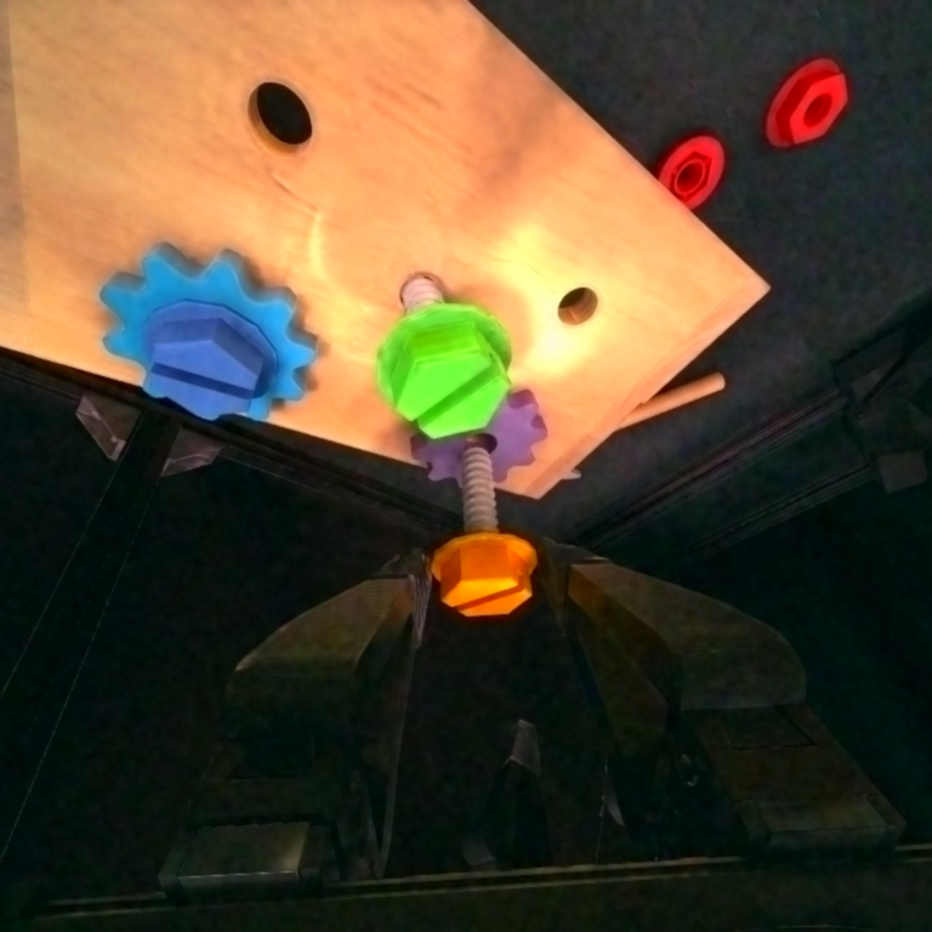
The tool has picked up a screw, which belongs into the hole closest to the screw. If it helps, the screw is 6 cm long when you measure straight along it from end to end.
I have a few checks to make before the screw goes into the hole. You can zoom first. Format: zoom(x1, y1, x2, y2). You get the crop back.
zoom(410, 400, 580, 570)
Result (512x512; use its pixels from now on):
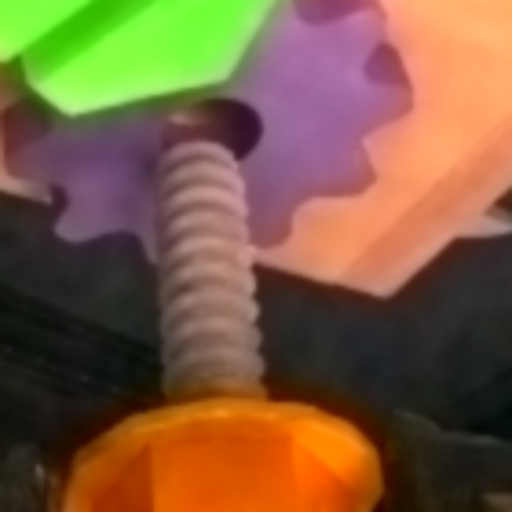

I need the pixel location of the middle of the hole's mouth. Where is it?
(212, 136)

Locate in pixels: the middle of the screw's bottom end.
(194, 166)

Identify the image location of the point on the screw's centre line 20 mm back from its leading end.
(203, 286)

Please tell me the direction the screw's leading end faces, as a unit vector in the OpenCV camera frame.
[-0.04, -0.73, 0.68]

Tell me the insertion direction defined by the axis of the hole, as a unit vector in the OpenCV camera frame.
[-0.15, -0.75, 0.65]

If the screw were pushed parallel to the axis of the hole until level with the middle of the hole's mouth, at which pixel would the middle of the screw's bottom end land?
(192, 156)

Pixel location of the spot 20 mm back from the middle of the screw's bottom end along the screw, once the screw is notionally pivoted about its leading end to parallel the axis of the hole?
(222, 288)

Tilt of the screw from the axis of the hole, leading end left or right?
right

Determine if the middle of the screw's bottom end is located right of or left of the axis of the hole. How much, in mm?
3.1 mm left

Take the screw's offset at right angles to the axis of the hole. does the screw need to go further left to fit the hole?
no

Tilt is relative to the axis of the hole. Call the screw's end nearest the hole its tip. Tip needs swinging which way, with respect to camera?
Toward the camera.

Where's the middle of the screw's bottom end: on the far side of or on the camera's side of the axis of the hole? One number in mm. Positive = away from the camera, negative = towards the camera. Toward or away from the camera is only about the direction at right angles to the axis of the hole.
2.9
